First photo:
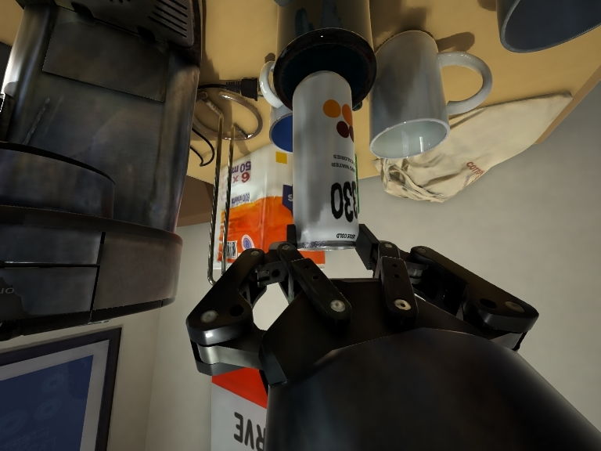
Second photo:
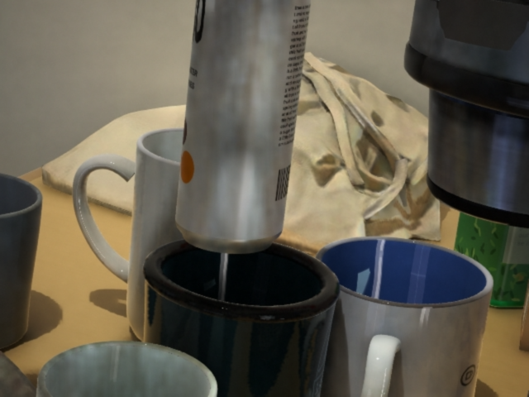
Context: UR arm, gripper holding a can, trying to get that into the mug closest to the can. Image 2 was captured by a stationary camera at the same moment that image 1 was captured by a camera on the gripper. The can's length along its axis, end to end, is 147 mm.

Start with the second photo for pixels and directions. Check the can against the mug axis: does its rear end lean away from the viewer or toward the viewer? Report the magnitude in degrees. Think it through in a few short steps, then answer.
If it were straight, the can would be seen about 70° from end-on
It's seen about 71° from end-on
Its rear end leans 71 - 70 = 1° away from the viewer, so its leading end points toward the viewer
=> 1 deg away
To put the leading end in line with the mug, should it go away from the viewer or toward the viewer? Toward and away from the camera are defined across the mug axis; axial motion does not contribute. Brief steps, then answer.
The second photo: leading end at (227, 239), mug at (241, 271)
The first photo: leading end at (321, 91), mug at (323, 85)
Let g be the gap along the axis, d the offset away from the second photo's camera, and s the offset to the right in the second photo
s ≈ -9.2 mm
In the second photo it looks 15.4 mm out along the axis: 0.93 g + 0.37 d = 15.4
In the first photo it looks -1.8 mm across the axis (right is positive): 0.7 d - 0.72 s = -1.8
Solving: g = 21.3 mm, d = -12.0 mm
=> Away
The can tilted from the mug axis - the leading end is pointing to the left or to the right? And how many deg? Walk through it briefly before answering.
Leading end at (227, 239)
50 mm back along its center line: (235, 143)
If it were straight, that would be at (238, 144)
The difference has a component of 2.7 px to the left
At about 2.02 px/mm, that's 2.7 / 2.02 = 1.3 mm
Its rear end leans asin(1.3 / 50) = 1° that way, so its leading end points to the right
=> 1 deg right
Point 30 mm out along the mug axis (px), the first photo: (323, 111)
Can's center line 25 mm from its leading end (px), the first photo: (322, 115)
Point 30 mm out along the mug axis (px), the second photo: (248, 217)
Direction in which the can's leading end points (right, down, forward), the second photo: [-0.09, 0.95, 0.29]
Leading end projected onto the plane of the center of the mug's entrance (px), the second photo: (223, 278)
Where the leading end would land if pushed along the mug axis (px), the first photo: (320, 72)
